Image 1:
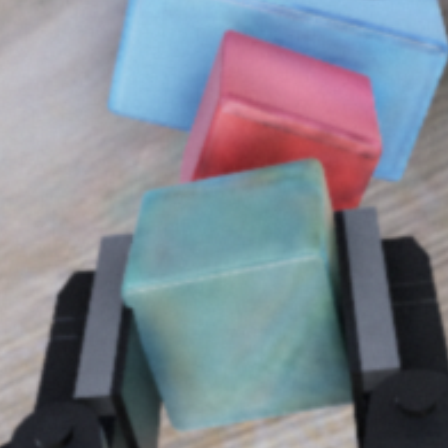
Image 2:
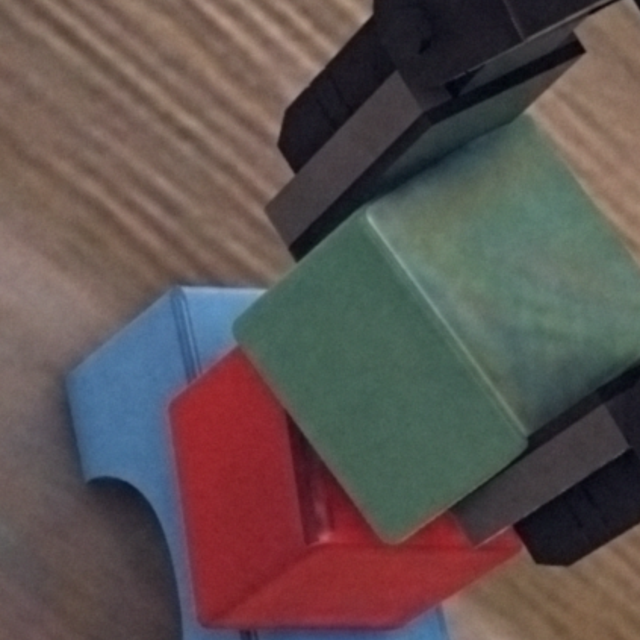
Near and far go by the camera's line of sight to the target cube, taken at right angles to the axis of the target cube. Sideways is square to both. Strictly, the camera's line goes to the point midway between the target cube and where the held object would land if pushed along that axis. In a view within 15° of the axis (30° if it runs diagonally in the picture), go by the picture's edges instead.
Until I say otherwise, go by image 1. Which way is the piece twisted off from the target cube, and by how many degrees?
Counterclockwise, 32.6°
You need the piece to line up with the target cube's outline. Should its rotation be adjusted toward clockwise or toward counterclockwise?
It should be adjusted toward clockwise.
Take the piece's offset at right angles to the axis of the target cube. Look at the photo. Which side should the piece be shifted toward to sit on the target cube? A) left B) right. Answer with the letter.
B
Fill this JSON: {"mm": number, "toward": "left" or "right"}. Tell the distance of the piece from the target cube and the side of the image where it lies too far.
{"mm": 4.5, "toward": "left"}
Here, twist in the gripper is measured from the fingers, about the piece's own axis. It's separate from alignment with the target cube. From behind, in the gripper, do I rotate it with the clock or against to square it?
with
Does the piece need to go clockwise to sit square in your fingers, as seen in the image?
Yes
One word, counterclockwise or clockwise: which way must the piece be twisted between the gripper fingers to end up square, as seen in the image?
clockwise
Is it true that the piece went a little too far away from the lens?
Yes
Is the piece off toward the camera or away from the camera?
away from the camera
